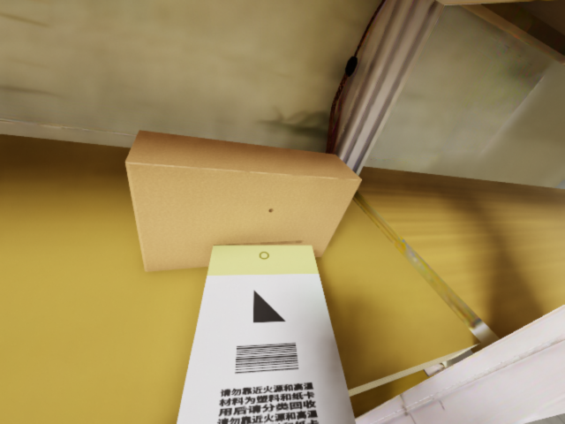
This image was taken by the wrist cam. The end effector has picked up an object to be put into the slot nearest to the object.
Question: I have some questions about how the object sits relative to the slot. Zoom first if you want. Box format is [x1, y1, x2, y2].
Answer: [160, 134, 450, 424]
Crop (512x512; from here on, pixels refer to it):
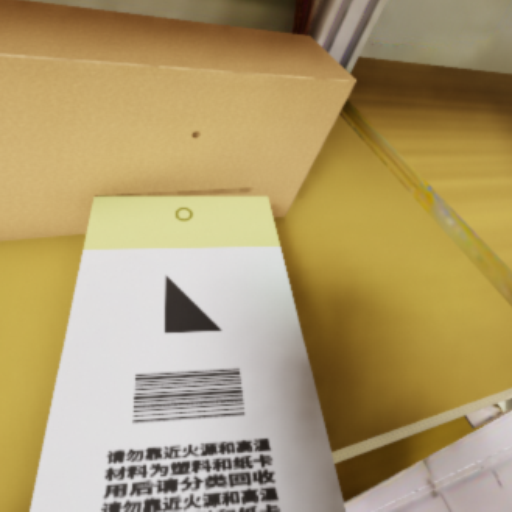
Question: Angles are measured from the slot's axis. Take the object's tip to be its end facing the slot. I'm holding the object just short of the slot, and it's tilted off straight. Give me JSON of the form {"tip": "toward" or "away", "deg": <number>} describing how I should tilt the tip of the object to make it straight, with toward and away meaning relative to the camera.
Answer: {"tip": "toward", "deg": 3}
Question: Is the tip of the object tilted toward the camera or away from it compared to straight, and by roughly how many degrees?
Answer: Away from the camera, 3°
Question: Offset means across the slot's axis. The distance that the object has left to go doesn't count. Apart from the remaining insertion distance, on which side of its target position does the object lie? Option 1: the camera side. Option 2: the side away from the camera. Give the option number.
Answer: 1
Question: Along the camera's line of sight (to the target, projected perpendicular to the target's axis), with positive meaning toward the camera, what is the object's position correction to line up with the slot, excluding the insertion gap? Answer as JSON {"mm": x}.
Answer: {"mm": -9.2}
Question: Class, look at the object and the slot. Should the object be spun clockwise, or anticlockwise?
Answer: clockwise
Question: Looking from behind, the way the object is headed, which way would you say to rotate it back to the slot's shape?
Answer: Clockwise.
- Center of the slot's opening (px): (179, 193)
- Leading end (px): (183, 196)
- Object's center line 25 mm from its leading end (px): (184, 247)
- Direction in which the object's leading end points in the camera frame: [-0.08, -0.65, 0.76]
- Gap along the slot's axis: 10.0 mm
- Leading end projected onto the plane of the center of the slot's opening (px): (178, 180)
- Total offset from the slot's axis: 9.2 mm
